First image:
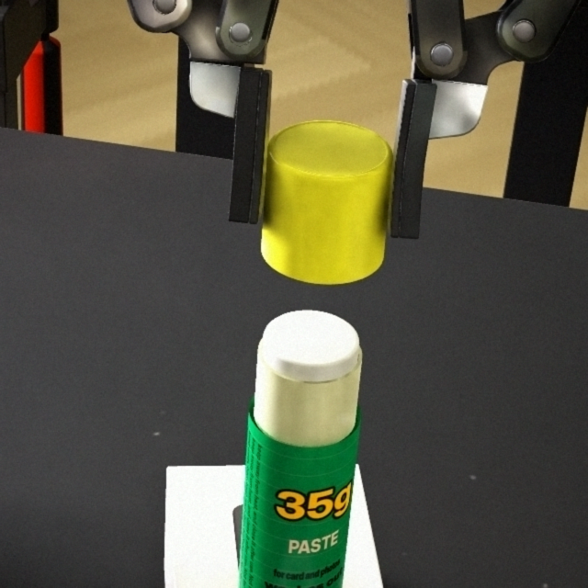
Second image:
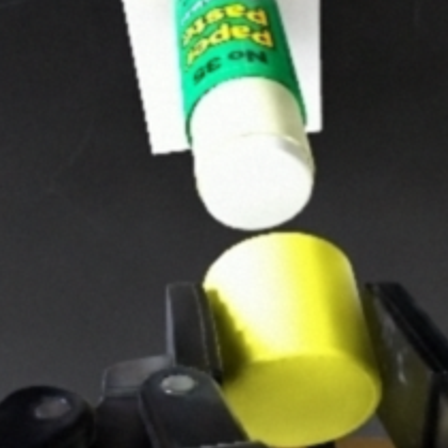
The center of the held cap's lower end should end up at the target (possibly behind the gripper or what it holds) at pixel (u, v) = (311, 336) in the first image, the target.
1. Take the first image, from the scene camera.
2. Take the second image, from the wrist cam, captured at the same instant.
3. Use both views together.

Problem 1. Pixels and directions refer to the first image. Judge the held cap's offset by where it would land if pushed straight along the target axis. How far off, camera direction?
1.5 mm too close to the camera.
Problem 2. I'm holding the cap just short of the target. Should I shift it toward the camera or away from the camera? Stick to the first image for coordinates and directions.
I should shift it away from the camera.
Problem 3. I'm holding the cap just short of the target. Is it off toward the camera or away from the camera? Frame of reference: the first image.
It's off toward the camera.
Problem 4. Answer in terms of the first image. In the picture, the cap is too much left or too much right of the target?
Too much right
